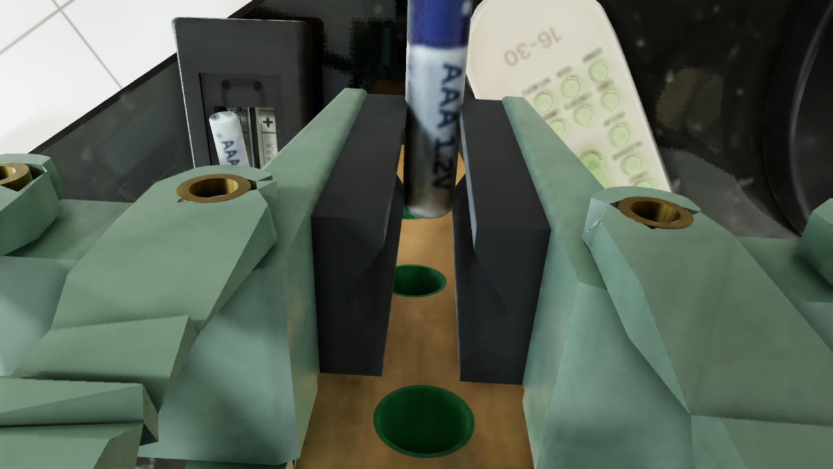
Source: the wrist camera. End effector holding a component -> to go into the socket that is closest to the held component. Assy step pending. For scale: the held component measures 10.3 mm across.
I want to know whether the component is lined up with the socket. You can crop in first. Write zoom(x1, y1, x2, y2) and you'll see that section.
zoom(260, 70, 610, 420)
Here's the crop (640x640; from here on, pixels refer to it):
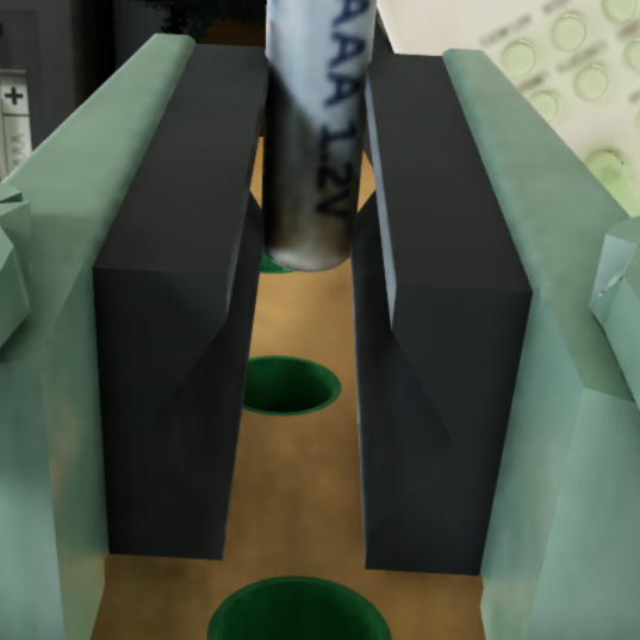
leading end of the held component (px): (306, 251)
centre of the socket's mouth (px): (279, 384)
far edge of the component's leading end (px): (307, 226)
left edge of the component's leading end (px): (260, 248)
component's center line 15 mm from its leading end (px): (314, 127)
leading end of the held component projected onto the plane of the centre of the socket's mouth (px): (299, 383)
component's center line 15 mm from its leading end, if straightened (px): (314, 117)
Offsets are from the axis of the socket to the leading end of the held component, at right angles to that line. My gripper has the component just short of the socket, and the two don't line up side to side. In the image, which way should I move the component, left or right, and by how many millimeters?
Left, 2 mm
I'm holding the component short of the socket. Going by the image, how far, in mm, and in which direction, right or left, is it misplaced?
2 mm, right
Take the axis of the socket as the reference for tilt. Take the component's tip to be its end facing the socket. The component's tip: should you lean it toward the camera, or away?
toward
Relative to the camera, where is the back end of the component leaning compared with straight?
Toward the camera
